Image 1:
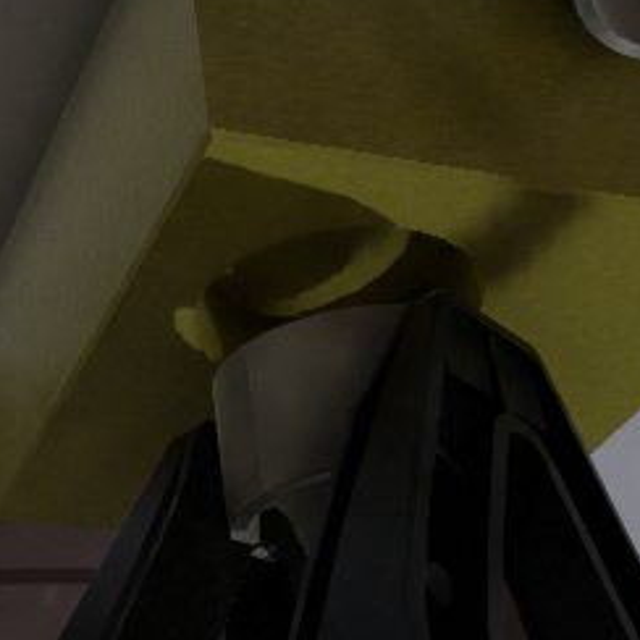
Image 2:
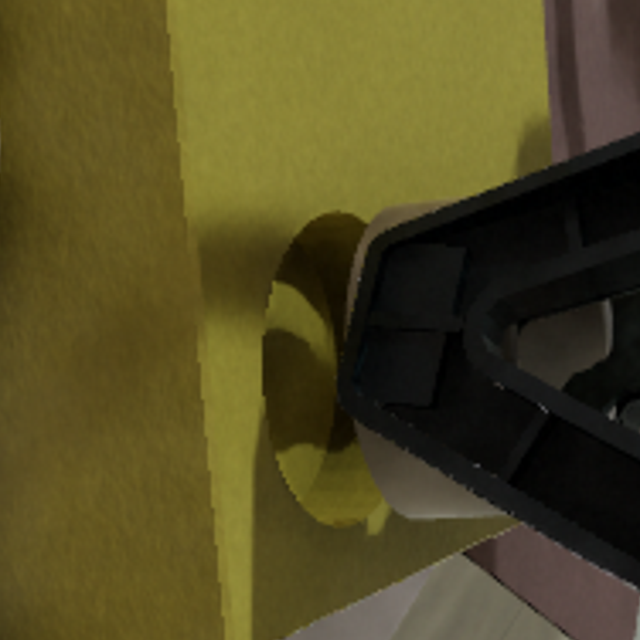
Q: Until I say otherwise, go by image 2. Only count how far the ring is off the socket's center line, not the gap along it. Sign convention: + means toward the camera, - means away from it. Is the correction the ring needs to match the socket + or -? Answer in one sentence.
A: The correction is -.
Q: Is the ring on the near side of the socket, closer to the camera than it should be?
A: Yes
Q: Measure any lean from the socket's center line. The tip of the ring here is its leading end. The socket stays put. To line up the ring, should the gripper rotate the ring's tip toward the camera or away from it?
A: Rotate the tip 5° away from the camera.
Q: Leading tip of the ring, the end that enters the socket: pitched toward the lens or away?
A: Toward the lens
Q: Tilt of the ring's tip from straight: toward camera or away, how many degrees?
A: Toward, 5°
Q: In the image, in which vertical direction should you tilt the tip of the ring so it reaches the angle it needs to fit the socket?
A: Up
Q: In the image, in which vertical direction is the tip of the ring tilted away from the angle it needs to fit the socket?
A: Down
